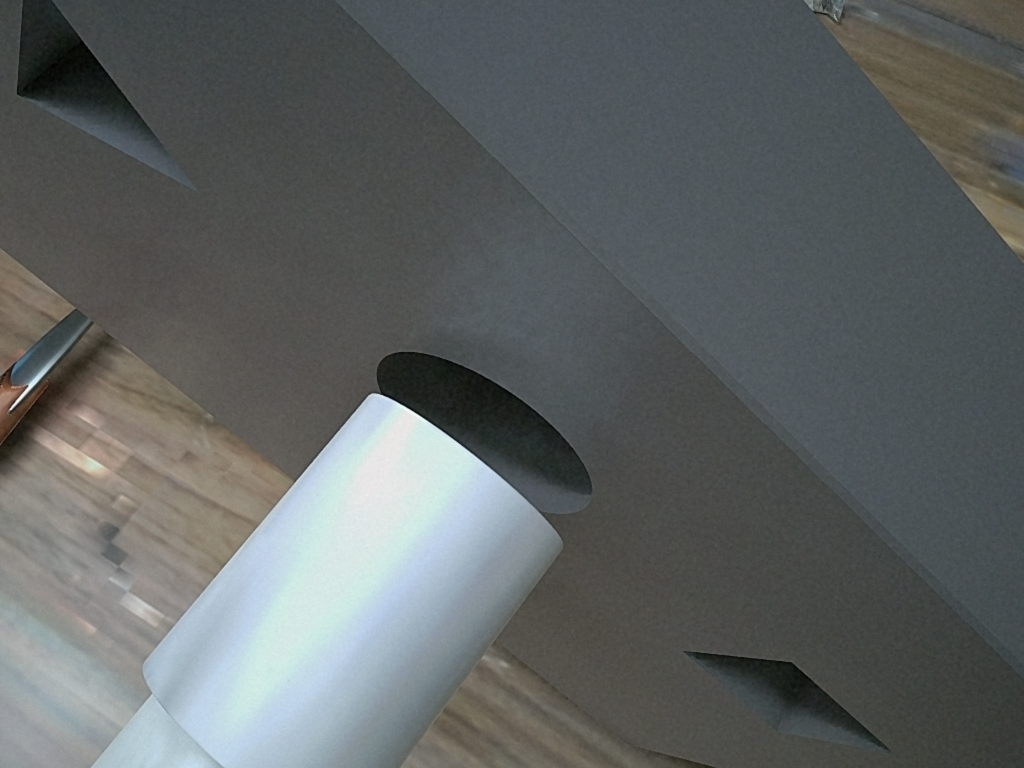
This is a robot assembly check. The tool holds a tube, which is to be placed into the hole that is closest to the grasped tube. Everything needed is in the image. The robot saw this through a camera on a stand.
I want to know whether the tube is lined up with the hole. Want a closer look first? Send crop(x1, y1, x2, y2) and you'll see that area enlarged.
crop(170, 208, 730, 768)
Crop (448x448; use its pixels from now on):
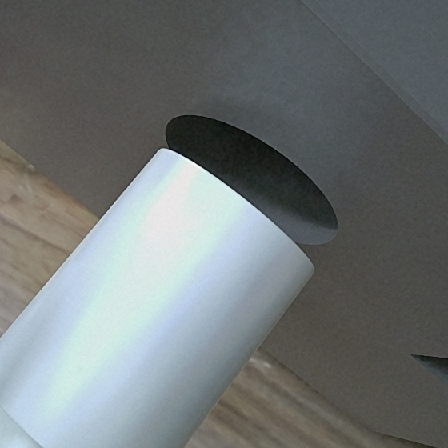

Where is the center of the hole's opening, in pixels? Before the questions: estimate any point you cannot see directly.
(248, 183)

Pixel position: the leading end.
(236, 210)

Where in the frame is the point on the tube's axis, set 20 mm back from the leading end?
(161, 305)

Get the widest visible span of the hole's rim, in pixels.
201 px

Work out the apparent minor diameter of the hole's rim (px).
77 px

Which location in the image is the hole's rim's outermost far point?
(230, 211)

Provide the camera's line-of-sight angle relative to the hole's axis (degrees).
68°

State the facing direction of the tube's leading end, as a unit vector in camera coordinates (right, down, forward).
[0.61, -0.76, 0.23]

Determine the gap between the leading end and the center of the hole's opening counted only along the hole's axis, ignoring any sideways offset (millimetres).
6.3 mm

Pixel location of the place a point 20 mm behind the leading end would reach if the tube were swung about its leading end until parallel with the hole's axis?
(170, 309)

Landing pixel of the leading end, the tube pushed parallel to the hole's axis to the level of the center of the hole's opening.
(255, 182)

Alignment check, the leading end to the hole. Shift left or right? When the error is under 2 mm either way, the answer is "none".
none

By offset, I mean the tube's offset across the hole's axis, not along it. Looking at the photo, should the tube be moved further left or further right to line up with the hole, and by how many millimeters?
Further left, 0.9 mm

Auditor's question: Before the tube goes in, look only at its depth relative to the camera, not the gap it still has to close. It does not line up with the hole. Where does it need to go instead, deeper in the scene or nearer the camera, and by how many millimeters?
Deeper in the scene, 2.1 mm

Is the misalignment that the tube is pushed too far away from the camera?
No

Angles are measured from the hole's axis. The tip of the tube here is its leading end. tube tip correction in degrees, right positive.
-4

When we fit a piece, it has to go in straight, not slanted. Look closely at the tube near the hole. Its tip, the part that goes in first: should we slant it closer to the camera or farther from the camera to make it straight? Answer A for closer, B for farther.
B

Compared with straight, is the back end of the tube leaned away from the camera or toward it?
Away from the camera
